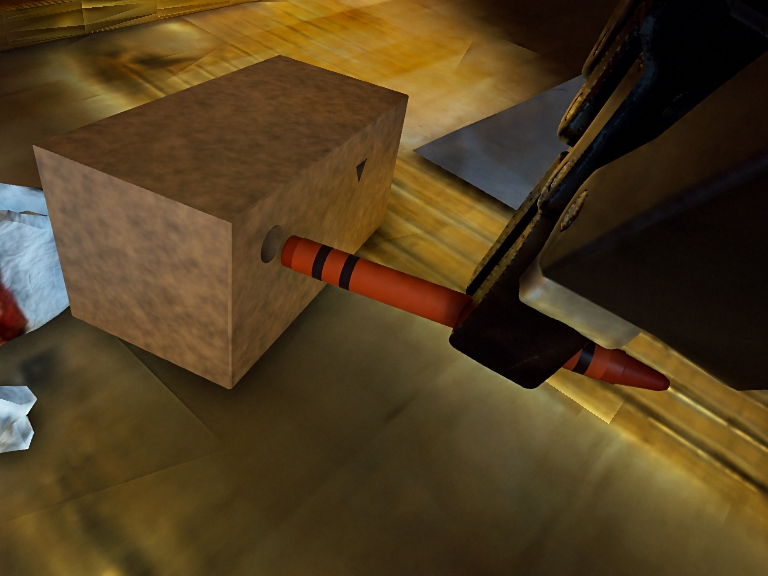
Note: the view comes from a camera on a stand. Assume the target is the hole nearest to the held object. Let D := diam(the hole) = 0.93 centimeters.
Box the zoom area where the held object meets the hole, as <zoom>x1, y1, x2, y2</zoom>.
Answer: <zoom>220, 160, 410, 350</zoom>
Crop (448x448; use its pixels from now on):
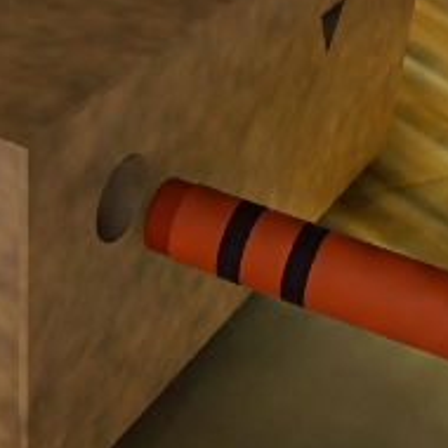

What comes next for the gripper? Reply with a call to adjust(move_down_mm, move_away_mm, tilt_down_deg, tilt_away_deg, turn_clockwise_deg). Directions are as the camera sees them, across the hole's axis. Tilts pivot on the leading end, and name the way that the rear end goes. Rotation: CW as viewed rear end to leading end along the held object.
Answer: adjust(0.0, 0.3, 2, -4, 0)

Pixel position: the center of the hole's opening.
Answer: (122, 198)

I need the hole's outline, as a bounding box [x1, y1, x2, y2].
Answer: [95, 152, 148, 243]

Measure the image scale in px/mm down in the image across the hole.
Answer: 10.3

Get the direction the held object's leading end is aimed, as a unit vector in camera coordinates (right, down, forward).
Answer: [-0.93, -0.33, 0.14]

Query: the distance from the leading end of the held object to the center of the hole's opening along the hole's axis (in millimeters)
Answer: 4.1 mm

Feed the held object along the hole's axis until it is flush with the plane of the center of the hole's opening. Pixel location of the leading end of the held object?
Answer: (121, 197)
